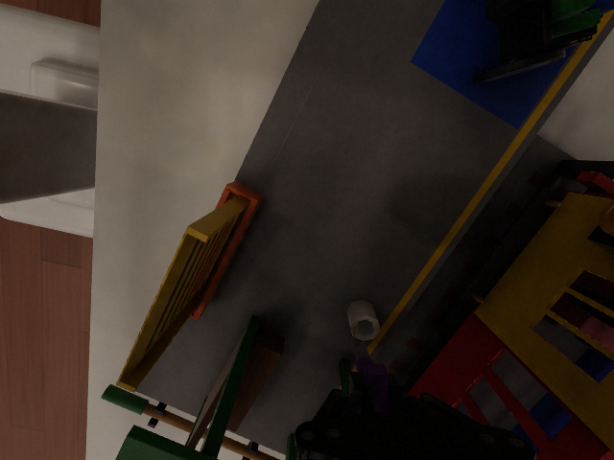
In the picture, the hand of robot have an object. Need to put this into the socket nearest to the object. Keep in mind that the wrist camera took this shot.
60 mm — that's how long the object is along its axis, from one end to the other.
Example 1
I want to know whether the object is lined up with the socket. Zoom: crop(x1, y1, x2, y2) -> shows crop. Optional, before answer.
crop(310, 290, 410, 390)
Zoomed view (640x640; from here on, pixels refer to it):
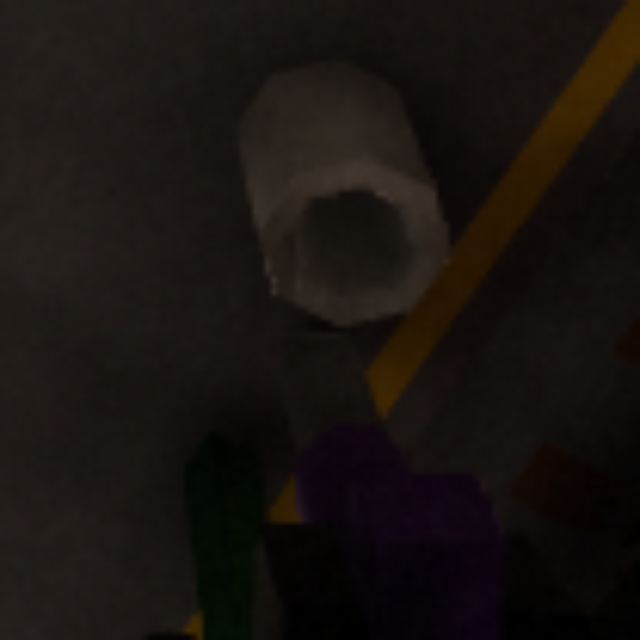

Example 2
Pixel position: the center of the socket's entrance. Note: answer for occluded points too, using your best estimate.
[355, 244]

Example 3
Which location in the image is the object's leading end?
[313, 355]

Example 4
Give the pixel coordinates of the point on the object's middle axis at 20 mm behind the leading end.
[344, 455]

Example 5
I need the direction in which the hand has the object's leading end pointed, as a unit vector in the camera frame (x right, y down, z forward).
[0.01, -0.14, 0.99]

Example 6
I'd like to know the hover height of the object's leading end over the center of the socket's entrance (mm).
7.9

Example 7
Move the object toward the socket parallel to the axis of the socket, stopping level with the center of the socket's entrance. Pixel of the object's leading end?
[303, 313]

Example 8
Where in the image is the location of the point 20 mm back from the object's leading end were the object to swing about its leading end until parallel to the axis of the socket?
[341, 476]

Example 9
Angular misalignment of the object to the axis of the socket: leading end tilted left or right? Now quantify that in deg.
3° left

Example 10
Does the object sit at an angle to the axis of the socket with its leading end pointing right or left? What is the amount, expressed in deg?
3° left

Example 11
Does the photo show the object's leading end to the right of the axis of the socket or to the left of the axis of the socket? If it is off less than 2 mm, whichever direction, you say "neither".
left

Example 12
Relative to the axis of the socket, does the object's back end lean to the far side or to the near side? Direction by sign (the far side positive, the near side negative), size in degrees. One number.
-7

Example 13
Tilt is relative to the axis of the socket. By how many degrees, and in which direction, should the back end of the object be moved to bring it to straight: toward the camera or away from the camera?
7°, away from the camera

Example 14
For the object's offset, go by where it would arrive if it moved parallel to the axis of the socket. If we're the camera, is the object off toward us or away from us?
away from us

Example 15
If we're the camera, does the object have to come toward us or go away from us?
toward us

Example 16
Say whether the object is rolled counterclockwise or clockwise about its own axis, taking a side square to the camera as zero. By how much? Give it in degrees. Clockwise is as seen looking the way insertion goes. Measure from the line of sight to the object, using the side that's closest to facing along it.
18° clockwise
